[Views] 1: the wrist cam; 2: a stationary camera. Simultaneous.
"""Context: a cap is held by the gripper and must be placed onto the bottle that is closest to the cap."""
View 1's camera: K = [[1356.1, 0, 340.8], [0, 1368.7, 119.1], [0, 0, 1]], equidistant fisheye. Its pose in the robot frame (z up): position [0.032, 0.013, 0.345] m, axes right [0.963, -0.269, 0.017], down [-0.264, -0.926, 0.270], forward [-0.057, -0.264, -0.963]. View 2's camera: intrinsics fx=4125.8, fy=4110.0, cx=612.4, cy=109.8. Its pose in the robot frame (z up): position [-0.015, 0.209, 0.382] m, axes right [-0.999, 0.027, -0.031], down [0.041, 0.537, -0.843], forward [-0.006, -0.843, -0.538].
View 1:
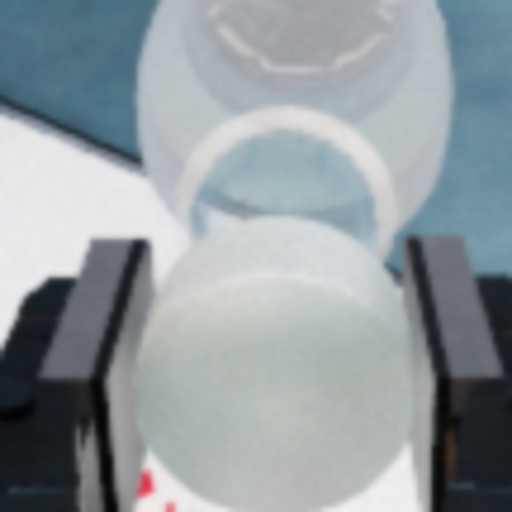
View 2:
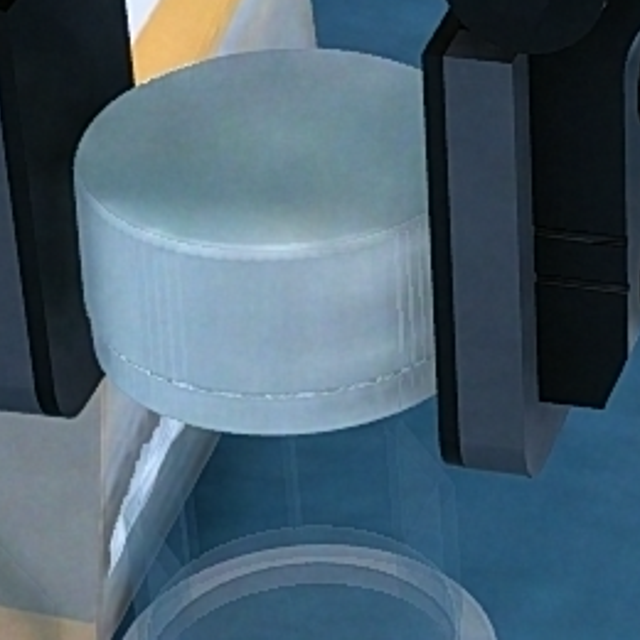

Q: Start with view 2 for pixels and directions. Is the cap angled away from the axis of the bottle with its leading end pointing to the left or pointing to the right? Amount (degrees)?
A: 1° left
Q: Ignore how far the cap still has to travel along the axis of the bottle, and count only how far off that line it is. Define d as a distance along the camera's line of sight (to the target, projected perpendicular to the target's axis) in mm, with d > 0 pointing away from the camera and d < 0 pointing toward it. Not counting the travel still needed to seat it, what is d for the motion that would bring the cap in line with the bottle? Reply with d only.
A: -3.4
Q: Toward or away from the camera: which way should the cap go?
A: Toward the camera
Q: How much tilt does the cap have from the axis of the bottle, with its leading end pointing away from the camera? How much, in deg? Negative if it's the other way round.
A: -3
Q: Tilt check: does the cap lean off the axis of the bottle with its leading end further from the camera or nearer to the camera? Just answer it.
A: nearer
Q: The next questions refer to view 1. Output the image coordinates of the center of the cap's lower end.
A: [278, 333]
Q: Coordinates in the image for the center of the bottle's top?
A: [281, 261]
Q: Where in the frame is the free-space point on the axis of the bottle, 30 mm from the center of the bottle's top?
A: [275, 364]
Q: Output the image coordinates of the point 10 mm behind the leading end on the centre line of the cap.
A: [276, 375]
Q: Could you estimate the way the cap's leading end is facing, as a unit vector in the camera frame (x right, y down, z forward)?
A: [-0.02, -0.32, 0.95]
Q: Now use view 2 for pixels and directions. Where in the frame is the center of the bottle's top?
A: [289, 497]
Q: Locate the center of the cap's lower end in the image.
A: [292, 326]
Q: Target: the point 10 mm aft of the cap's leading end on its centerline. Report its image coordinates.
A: [284, 215]
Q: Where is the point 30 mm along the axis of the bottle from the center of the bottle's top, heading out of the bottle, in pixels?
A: [259, 179]
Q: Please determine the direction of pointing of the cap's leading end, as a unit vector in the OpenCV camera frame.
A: [0.02, 0.87, 0.50]
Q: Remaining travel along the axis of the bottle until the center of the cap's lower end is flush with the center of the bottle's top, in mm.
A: 13.9 mm
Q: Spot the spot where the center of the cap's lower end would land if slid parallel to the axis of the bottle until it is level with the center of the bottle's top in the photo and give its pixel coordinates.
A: [305, 469]
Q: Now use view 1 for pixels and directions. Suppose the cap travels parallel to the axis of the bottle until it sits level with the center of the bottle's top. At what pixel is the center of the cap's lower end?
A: [281, 288]
